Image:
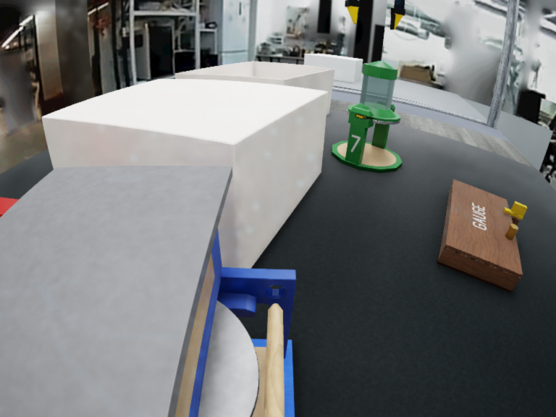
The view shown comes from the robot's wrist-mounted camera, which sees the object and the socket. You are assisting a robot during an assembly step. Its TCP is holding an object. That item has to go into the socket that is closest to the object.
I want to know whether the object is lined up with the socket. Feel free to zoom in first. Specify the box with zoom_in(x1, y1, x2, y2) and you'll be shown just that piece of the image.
zoom_in(210, 260, 310, 360)
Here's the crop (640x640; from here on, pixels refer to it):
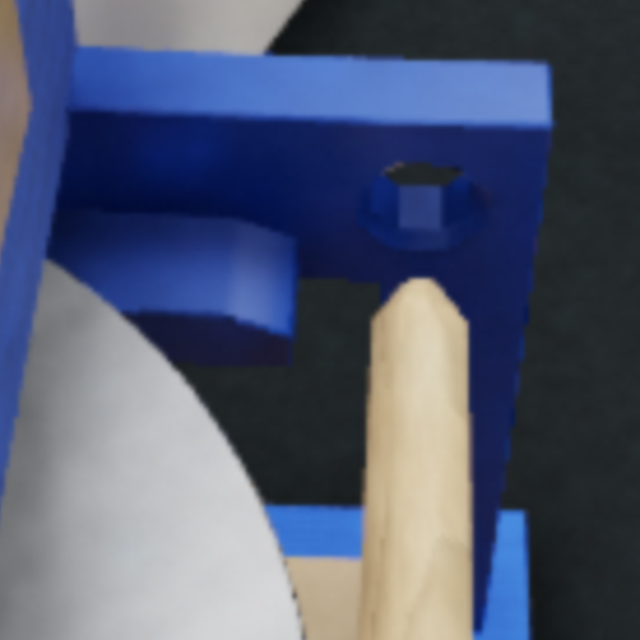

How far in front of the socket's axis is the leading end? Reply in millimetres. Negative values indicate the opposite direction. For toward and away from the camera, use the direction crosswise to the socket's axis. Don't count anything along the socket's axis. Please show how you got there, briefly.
Leading end at [420, 291], socket at [422, 206]
Gap along the axis ≈ 8.3 mm
Pushed straight in, it lands at [420, 218]
Its miss has a component of 11.5 px away from the viewer
Scale that way ≈ 6.9 px/mm
Offset = 11.5 / 6.9 = 1.7 mm
Answer: -1.7

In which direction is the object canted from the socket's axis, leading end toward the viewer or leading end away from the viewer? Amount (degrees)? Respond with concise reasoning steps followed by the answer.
If it were straight, the object would be seen about 53° from end-on
It's seen about 41° from end-on
Its back end leans 53 - 41 = 12° toward the viewer, so its leading end points away from the viewer
Answer: Away, 12 deg

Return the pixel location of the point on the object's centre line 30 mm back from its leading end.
[416, 545]

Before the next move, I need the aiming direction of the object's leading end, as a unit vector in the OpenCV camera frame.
[0.00, -0.37, 0.93]

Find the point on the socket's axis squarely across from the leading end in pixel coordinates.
[422, 279]

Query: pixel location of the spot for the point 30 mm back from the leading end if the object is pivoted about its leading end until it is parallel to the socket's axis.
[418, 591]
